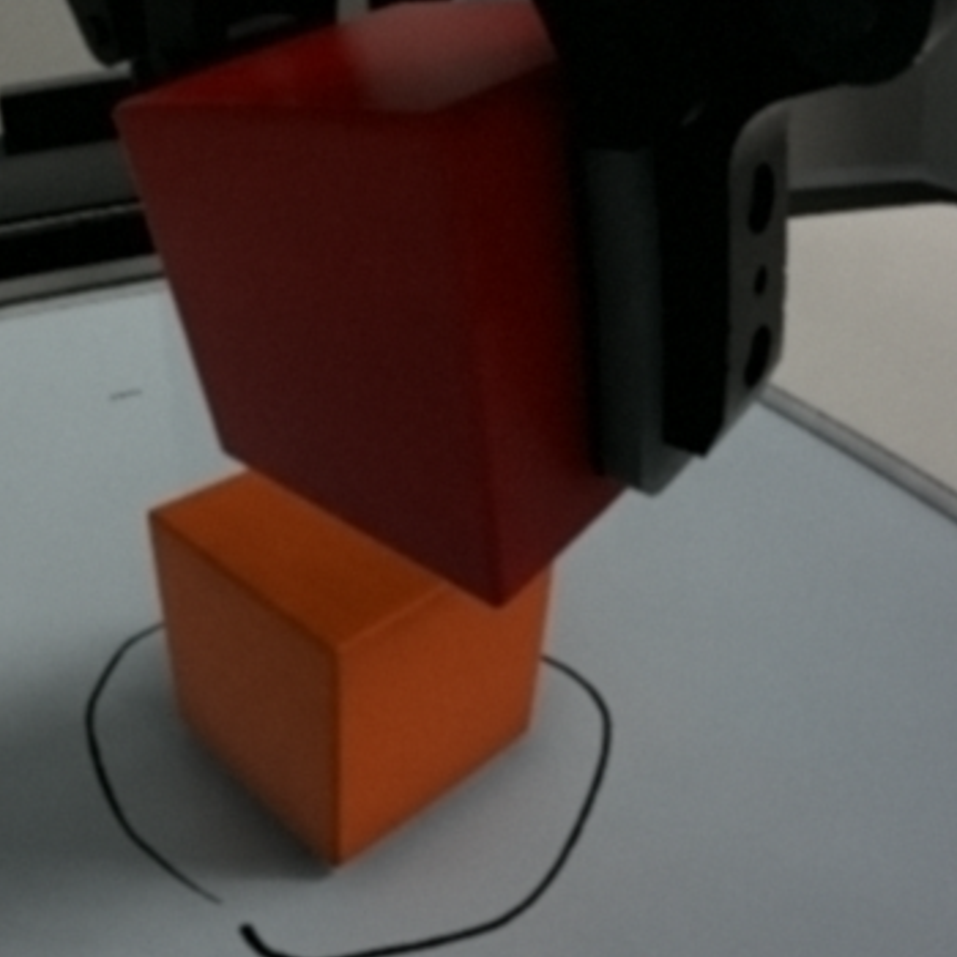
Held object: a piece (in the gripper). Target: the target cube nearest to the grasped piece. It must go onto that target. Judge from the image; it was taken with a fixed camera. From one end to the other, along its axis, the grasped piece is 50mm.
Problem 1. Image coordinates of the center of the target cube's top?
(350, 511)
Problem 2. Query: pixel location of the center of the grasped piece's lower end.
(475, 422)
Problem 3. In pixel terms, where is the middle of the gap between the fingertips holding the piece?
(475, 349)
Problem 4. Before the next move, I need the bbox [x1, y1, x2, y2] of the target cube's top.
[143, 417, 563, 652]
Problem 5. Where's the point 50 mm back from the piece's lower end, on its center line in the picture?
(410, 39)
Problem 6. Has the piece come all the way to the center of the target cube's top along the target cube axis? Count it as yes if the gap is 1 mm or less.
no
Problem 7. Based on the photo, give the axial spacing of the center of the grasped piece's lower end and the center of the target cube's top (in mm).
25.1 mm
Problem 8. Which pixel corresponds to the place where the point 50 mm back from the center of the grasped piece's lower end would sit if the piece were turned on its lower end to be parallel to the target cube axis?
(470, 28)
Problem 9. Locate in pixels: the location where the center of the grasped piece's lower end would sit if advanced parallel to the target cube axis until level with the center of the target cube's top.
(468, 578)
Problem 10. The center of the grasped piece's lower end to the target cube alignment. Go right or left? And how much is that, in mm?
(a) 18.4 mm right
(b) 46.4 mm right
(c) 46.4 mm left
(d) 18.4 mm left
d
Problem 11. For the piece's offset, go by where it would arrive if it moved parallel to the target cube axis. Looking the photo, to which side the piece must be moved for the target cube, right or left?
Left
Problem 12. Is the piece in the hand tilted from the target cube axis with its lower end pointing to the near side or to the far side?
far side
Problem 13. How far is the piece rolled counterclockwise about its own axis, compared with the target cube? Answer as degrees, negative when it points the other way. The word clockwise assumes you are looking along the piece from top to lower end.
0
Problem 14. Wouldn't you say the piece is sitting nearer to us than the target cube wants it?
Yes
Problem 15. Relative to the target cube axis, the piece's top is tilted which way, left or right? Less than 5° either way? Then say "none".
left
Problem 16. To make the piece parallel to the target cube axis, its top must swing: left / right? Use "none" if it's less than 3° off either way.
right
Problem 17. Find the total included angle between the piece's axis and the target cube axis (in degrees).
11°
